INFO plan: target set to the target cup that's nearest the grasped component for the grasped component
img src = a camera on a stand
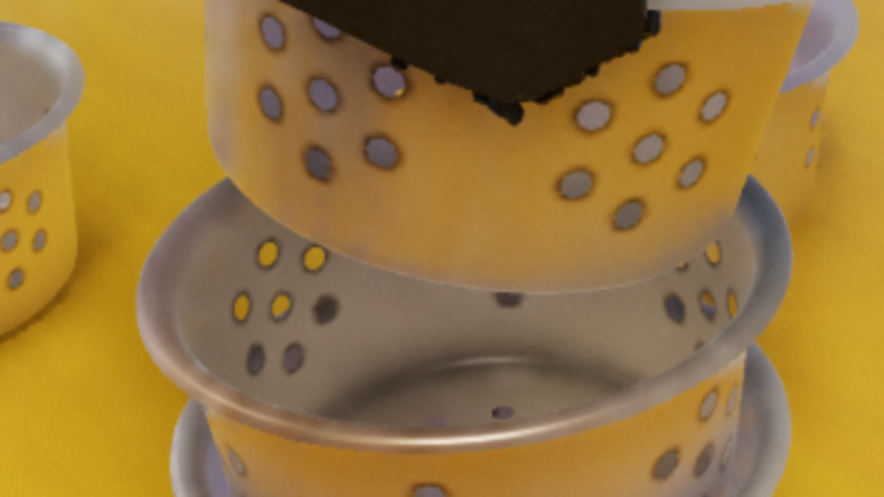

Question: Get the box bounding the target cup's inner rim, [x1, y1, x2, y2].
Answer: [164, 115, 756, 424]

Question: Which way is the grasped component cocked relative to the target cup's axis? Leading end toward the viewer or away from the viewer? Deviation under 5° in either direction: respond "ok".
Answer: ok

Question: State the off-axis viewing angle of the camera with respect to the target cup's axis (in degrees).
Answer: 59.7°

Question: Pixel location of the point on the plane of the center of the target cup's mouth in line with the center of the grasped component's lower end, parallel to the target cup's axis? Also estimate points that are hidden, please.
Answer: [476, 229]

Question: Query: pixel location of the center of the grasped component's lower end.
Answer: [471, 163]

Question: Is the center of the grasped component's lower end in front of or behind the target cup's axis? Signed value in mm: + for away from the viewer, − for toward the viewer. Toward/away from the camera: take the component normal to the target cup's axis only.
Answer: 3.6

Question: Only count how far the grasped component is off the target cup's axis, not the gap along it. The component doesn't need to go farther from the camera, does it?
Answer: No, it doesn't.

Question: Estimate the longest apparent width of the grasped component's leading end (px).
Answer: 527 px

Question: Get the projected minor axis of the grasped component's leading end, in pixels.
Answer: 233 px

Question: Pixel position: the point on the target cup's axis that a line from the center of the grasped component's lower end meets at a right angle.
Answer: [454, 180]

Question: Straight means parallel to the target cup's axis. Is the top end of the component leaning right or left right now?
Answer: Right

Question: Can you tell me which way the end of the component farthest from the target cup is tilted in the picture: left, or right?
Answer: Right

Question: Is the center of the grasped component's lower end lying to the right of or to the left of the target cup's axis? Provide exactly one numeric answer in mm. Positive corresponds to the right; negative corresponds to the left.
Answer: 2.0

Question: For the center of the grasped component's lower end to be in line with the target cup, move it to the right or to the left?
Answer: Left

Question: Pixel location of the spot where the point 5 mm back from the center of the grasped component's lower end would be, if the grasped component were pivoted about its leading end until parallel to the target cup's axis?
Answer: [467, 124]

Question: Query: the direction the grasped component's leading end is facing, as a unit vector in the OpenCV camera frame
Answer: [-0.16, 0.86, 0.47]

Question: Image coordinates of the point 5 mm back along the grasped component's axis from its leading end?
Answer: [478, 124]

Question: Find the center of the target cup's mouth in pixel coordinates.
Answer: [460, 246]

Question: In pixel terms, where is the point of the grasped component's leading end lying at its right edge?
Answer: [724, 194]
